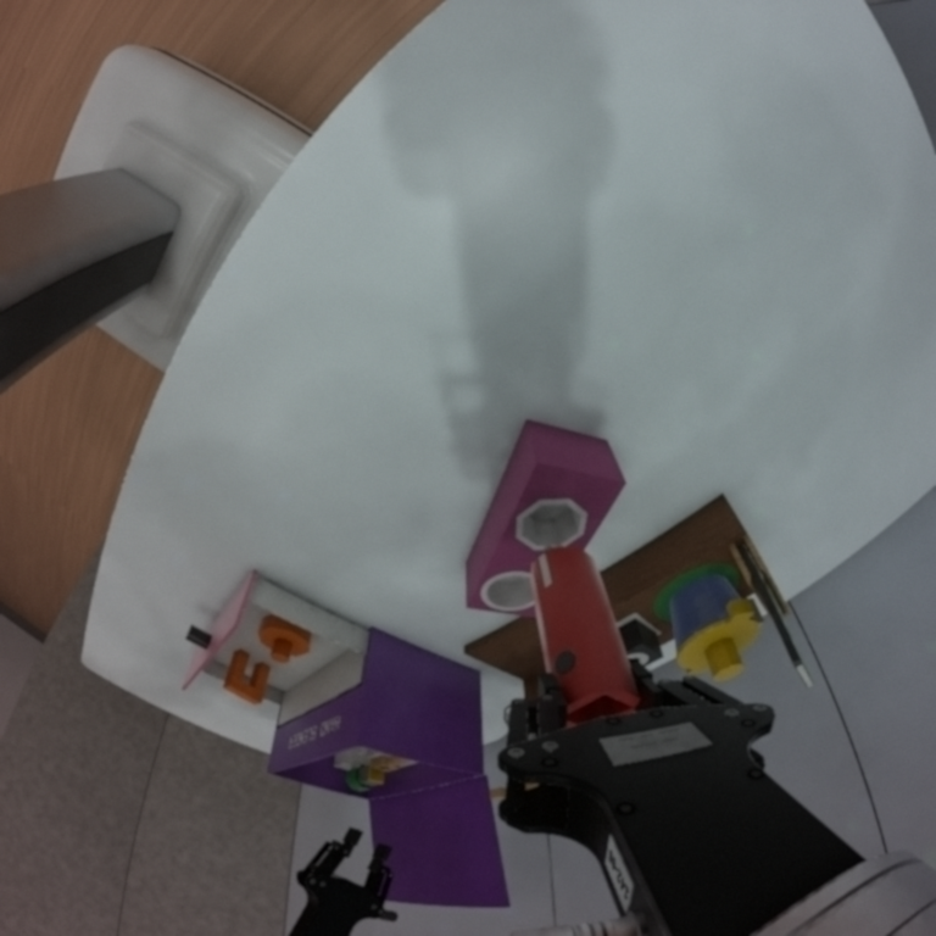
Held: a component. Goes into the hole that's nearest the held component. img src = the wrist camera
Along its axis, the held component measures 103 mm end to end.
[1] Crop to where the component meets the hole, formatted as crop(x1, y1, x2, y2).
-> crop(410, 500, 730, 820)
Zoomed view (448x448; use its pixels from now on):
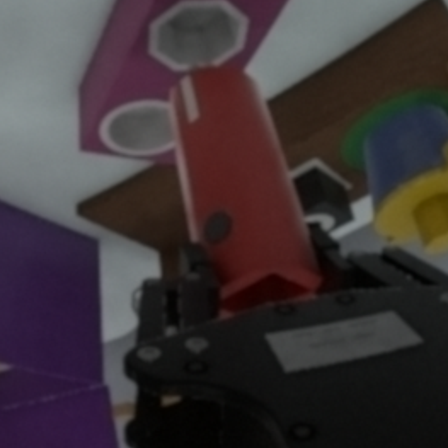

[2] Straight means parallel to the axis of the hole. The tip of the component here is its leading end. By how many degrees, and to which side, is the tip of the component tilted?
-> 2° to the left

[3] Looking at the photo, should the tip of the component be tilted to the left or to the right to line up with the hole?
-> To the right.

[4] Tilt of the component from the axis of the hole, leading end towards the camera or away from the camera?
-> Away

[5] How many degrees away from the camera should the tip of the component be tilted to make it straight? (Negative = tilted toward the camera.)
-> -6°
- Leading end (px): x=206, y=72
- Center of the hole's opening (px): x=198, y=36
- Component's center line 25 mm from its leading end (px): x=218, y=116
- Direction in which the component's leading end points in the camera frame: [-0.03, -0.52, 0.86]
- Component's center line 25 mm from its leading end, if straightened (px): x=216, y=121
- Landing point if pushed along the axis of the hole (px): x=198, y=36
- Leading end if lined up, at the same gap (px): x=206, y=73
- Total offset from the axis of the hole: 0 mm
